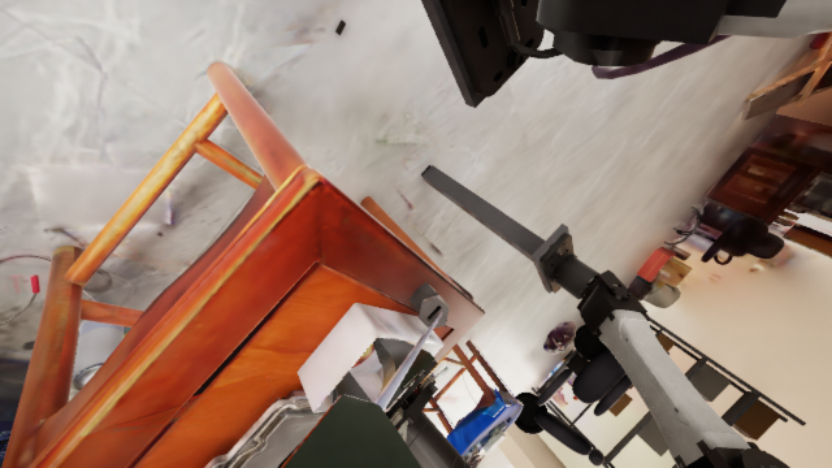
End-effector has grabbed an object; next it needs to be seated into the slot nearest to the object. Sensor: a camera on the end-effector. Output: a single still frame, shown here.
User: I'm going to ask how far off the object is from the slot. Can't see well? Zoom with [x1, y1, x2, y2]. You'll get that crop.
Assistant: [390, 250, 520, 380]
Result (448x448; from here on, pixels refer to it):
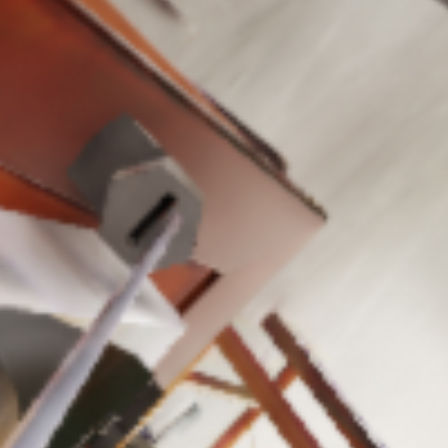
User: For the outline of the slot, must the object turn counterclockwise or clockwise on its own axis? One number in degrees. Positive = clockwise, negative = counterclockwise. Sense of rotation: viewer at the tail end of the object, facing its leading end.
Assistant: 5
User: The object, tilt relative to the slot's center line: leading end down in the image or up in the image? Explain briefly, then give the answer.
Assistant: Leading end at (158, 241)
50 mm back along its center line: (142, 266)
If it were straight, that would be at (150, 273)
The difference has a component of 6.9 px up in the image
At about 3.88 px/mm, that's 6.9 / 3.88 = 1.8 mm
Its tail end leans asin(1.8 / 50) = 2° that way, so its leading end points down in the image
=> Down
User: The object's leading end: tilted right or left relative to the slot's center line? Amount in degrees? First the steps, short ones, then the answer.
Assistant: Leading end at (158, 241)
50 mm back along its center line: (142, 266)
If it were straight, that would be at (150, 273)
The difference has a component of 8.8 px left
At about 3.78 px/mm, that's 8.8 / 3.78 = 2.3 mm
Its tail end leans asin(2.3 / 50) = 3° that way, so its leading end points right
=> Right, 3°
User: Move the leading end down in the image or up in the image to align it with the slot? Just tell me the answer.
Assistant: Up
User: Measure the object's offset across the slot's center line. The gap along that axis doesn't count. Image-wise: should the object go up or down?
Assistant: Up
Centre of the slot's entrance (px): (150, 220)
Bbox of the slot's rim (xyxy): [122, 191, 178, 250]
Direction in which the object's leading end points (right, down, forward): [0.15, 0.14, 0.98]
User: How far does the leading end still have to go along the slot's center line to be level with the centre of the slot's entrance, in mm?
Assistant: Unclear from nearly end-on: roughly 0 to 25 mm. A look from the side would settle it.
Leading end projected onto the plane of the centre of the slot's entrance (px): (159, 240)
